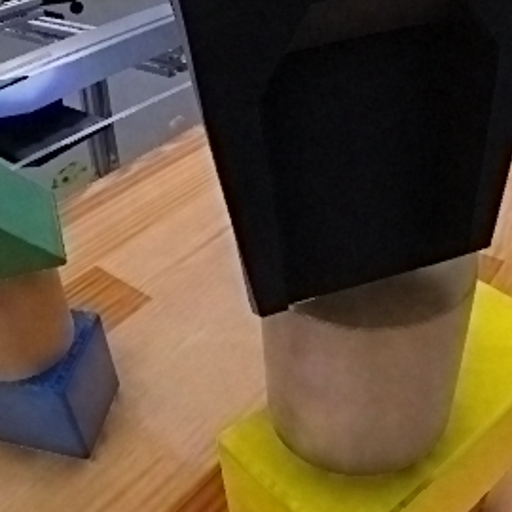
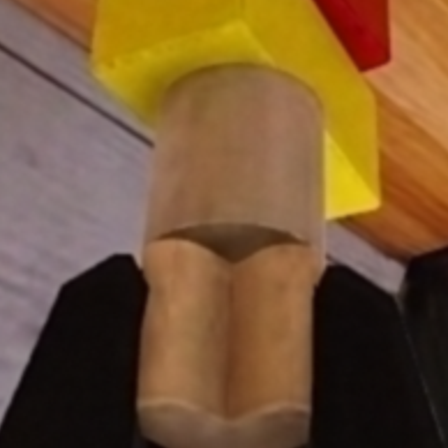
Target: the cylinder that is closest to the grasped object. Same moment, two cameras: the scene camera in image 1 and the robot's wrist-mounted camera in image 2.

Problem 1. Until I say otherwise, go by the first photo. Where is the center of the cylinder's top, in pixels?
[368, 252]
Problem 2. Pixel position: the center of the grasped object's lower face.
[346, 217]
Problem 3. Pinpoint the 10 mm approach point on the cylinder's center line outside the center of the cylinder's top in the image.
[371, 185]
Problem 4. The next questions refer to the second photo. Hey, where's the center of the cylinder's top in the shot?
[233, 267]
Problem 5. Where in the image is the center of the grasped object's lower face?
[231, 294]
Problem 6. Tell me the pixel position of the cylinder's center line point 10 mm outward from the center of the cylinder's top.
[230, 328]
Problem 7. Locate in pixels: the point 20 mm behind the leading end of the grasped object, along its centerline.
[226, 418]
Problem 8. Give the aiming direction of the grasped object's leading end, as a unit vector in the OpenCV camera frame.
[0.01, -0.74, 0.67]
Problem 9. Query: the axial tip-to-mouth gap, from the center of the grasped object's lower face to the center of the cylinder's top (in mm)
5.9 mm
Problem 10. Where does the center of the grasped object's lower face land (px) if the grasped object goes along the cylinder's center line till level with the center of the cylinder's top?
[233, 258]
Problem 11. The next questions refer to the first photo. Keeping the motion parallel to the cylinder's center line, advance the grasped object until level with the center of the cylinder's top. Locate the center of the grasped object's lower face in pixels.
[345, 257]
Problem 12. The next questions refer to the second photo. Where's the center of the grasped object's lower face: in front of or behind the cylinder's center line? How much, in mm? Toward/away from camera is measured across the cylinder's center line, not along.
In front, 3.1 mm
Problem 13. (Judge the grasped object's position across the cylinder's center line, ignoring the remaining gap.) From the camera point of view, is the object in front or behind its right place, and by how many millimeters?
In front, 3.1 mm
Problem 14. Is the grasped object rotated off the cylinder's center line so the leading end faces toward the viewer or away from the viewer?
Away
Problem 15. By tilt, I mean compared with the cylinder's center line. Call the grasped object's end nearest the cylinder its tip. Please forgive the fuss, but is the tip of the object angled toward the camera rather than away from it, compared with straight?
No
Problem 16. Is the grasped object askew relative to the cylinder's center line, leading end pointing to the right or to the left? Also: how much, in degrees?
Left, 1 deg
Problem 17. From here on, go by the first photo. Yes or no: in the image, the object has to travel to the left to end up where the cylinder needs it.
No
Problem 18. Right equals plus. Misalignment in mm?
-2.9 mm
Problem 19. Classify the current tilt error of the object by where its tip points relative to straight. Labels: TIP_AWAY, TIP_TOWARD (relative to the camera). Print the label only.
TIP_AWAY
